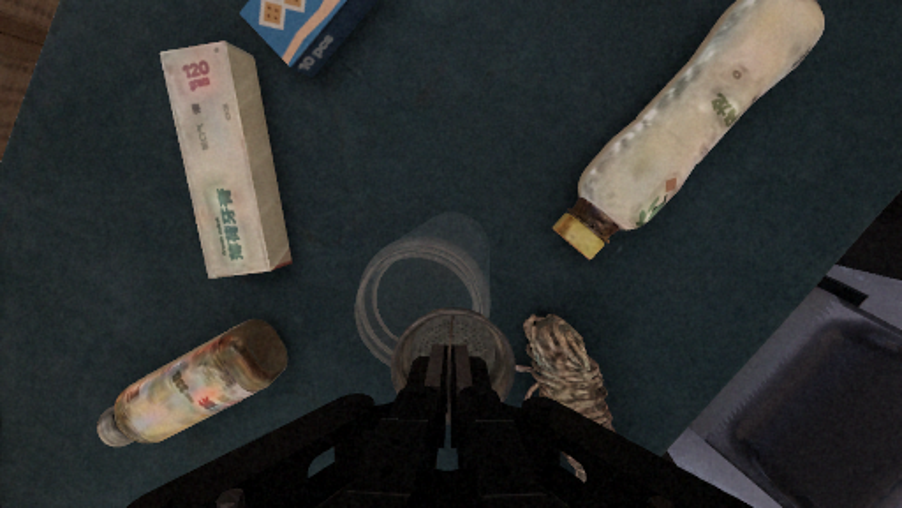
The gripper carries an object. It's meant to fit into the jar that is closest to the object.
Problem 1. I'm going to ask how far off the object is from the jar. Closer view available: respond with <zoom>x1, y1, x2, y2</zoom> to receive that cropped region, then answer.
<zoom>280, 140, 640, 500</zoom>
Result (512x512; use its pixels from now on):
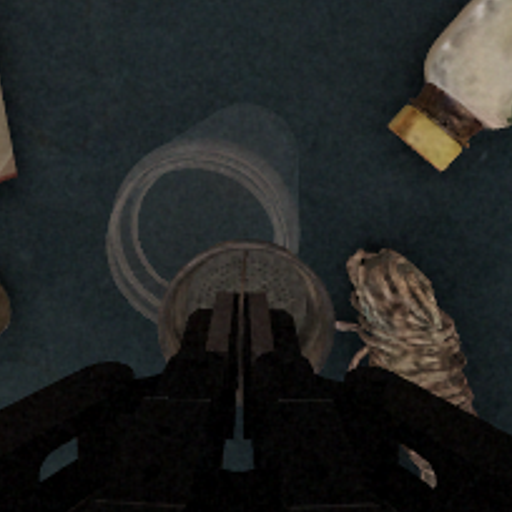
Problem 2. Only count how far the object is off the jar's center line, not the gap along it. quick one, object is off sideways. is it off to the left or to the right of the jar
to the right
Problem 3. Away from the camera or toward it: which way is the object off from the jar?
away
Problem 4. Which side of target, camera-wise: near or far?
Far.
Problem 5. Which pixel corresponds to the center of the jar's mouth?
(193, 250)
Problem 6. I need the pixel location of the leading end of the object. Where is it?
(246, 304)
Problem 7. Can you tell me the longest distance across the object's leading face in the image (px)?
136
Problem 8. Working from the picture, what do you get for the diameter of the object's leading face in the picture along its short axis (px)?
126
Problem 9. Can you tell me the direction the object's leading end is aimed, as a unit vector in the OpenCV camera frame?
[0.00, -0.20, 0.98]
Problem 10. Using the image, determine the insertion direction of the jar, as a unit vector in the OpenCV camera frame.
[0.09, -0.18, 0.98]
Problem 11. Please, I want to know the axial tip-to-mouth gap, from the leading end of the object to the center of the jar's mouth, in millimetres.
3.9
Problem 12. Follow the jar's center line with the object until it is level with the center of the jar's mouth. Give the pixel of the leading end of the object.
(247, 299)
